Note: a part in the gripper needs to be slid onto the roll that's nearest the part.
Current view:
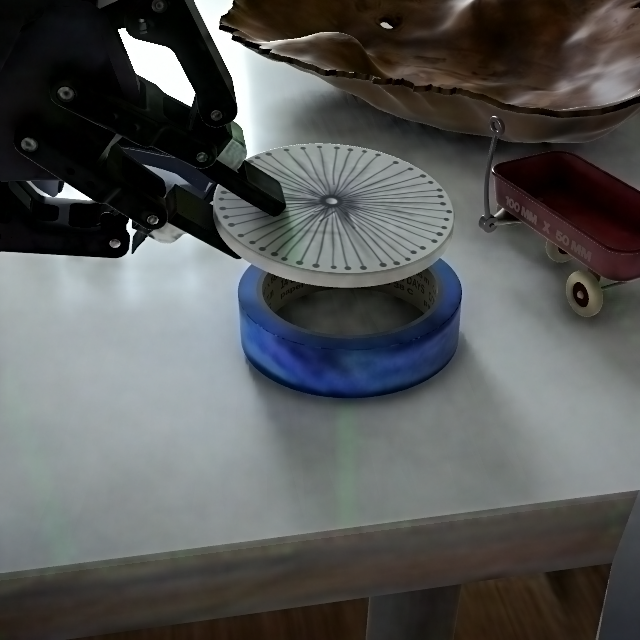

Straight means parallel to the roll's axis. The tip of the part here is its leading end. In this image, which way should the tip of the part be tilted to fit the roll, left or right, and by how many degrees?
Right, 5 degrees
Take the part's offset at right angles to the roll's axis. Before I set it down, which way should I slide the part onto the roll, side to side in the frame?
Right
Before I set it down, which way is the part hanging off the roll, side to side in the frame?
Left
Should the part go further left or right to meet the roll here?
right
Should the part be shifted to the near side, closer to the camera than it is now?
Yes
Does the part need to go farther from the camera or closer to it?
Closer to the camera, by 15.5 mm.
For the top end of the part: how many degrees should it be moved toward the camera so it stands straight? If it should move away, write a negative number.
-5°
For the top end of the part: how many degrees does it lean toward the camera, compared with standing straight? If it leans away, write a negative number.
+5°
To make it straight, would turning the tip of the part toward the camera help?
Yes
